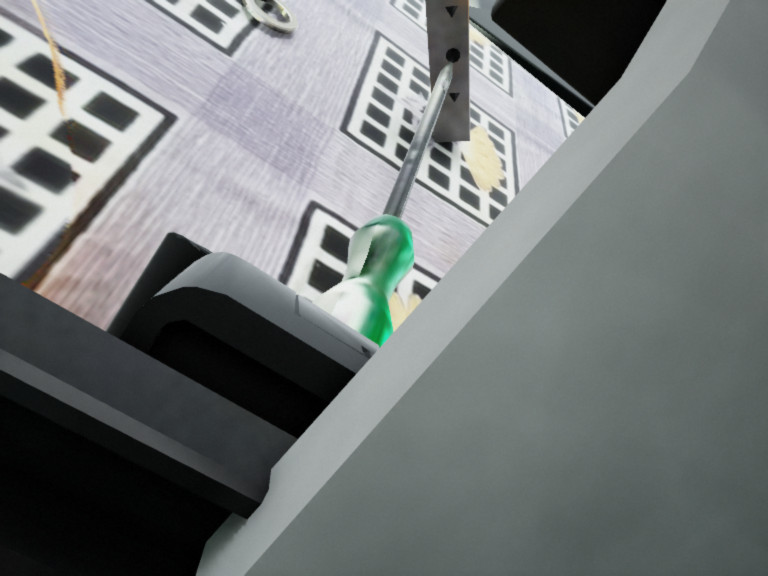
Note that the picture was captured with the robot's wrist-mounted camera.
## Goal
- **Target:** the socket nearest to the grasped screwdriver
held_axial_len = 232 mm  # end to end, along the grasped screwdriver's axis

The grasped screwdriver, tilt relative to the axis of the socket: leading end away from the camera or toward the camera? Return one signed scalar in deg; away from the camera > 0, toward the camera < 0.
2
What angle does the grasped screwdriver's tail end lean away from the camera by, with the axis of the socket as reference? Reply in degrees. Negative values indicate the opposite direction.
-2
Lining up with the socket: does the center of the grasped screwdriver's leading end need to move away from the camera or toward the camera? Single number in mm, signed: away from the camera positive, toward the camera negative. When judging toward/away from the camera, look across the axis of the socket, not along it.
-2.7
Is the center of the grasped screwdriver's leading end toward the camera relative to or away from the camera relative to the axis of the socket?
away
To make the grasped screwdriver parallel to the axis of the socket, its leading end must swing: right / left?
left
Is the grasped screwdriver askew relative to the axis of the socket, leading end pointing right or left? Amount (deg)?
right, 7 degrees
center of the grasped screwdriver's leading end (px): (450, 64)
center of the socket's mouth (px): (453, 55)
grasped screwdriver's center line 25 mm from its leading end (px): (442, 83)
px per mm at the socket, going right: 2.0
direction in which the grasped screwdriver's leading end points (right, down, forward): [0.24, -0.65, 0.72]
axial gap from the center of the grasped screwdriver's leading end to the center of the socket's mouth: 4.3 mm
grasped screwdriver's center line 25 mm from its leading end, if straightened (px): (448, 85)
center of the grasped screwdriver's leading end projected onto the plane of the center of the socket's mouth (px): (450, 60)
